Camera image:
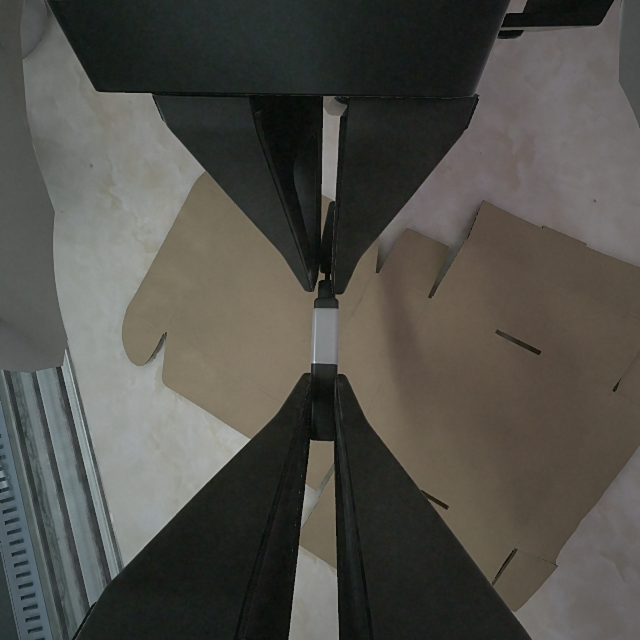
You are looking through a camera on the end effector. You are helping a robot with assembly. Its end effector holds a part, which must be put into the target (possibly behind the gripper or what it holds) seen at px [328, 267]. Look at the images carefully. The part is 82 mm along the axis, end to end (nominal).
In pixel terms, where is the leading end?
(327, 271)

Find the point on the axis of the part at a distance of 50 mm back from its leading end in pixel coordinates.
(324, 365)

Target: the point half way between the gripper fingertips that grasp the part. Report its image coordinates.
(323, 384)

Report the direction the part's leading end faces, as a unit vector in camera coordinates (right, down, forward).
[0.04, -0.97, 0.24]

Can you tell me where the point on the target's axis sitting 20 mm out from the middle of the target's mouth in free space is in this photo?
(322, 301)

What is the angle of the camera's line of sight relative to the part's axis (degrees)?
63.4°

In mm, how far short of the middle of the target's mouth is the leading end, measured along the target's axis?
2.0 mm

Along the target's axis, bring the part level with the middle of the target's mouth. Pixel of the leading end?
(328, 268)

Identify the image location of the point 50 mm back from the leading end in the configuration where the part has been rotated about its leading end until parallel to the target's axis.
(310, 362)

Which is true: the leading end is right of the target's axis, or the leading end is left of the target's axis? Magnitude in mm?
left, 0.3 mm

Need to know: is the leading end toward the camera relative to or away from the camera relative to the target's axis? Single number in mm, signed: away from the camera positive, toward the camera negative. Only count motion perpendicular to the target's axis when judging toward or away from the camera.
0.4

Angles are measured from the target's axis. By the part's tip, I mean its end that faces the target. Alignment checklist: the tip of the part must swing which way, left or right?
right

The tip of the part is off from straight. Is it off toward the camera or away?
toward
